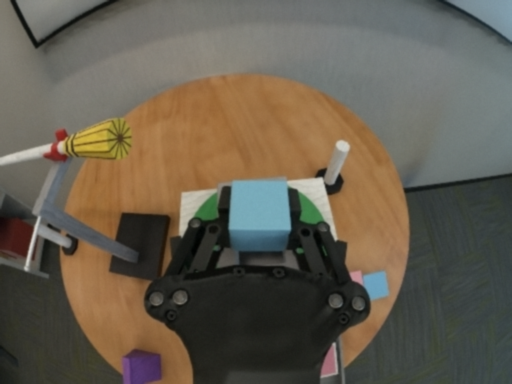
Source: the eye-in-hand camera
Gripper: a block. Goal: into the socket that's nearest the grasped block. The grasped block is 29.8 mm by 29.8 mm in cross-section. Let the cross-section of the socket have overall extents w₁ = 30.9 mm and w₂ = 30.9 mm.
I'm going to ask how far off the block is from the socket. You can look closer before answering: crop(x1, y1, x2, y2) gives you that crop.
crop(210, 160, 320, 270)
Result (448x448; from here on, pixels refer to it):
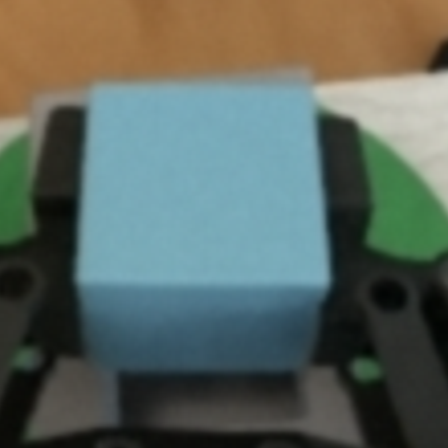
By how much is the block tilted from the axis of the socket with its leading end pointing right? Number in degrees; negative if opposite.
-6
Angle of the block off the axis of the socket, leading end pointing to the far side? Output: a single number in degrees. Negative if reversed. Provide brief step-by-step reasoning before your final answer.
Leading end at (196, 281)
20 mm back along its center line: (200, 215)
If it were straight, that would be at (188, 233)
The difference has a component of 16.1 px to the far side
At about 7.01 px/mm, that's 16.1 / 7.01 = 2.3 mm
Its upper end leans asin(2.3 / 20) = 7° that way, so its leading end points to the near side
So: -7
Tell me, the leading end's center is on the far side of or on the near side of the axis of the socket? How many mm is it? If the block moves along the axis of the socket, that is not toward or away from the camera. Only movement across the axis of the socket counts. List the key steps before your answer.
Leading end at (196, 281), socket at (198, 332)
Gap along the axis ≈ 5.7 mm
Pushed straight in, it lands at (198, 293)
Its miss has a component of 38.5 px to the far side
Scale that way ≈ 6.1 px/mm
Offset = 38.5 / 6.1 = 6.3 mm
So: Far side, 6.3 mm
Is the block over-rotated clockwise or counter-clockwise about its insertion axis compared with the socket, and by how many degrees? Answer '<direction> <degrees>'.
clockwise 4
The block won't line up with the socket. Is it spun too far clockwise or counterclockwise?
It's spun 4° too far clockwise.
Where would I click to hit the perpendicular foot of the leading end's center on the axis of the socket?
(196, 322)
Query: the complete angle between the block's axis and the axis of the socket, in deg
9°
